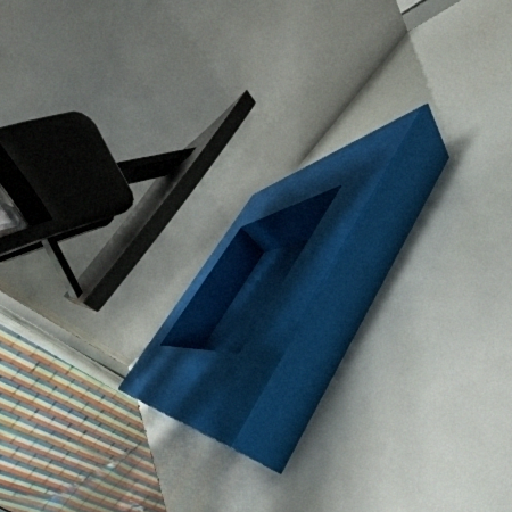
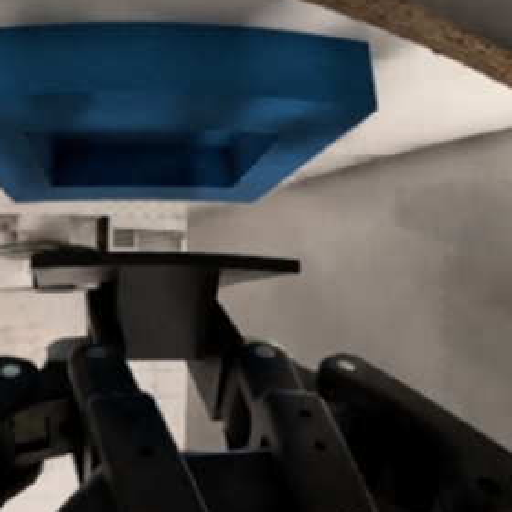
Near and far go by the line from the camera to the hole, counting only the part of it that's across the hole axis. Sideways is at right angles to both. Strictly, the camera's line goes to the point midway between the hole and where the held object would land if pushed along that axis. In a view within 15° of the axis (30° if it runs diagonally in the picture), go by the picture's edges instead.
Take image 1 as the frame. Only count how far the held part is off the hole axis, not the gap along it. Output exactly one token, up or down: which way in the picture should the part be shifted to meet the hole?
up

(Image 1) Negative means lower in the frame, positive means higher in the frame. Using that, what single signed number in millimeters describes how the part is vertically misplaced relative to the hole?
-8.0 mm

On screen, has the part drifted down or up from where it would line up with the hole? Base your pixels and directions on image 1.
Down
